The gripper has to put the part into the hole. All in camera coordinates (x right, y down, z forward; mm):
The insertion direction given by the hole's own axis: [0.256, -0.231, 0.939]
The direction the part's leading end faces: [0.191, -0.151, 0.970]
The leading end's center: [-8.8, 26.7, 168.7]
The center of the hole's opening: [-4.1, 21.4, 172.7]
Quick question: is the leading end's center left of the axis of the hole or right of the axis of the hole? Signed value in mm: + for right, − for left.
-3.3

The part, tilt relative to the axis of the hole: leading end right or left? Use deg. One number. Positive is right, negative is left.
-4

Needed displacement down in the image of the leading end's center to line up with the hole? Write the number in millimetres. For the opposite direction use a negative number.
-4.1

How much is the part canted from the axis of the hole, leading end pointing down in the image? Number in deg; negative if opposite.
5
